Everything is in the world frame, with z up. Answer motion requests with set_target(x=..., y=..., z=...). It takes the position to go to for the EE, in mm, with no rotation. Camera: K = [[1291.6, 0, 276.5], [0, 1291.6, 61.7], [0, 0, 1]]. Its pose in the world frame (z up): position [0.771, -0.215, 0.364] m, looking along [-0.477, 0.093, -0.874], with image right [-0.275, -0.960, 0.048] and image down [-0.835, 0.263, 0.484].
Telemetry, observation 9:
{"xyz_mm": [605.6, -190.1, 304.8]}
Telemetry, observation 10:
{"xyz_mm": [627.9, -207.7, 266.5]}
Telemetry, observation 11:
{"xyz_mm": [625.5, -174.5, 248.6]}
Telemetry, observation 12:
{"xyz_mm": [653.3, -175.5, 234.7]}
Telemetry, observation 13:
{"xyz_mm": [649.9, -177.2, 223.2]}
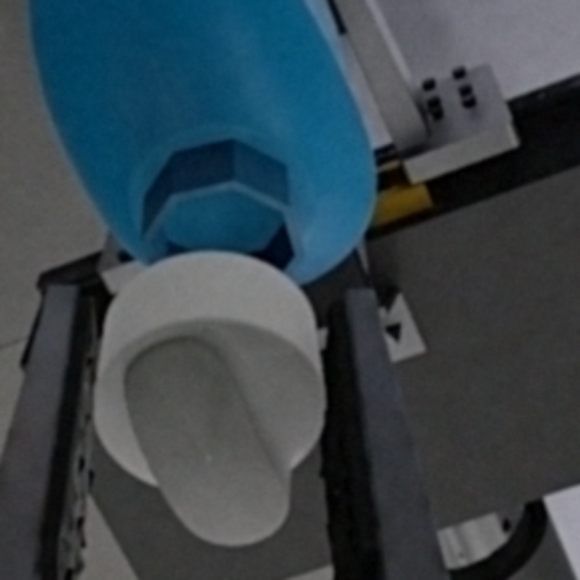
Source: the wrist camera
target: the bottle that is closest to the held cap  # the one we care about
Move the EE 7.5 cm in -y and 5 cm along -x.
set_target(x=599.9, y=-252.2, z=223.2)

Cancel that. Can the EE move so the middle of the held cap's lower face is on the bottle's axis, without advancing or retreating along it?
set_target(x=650.9, y=-179.7, z=223.2)
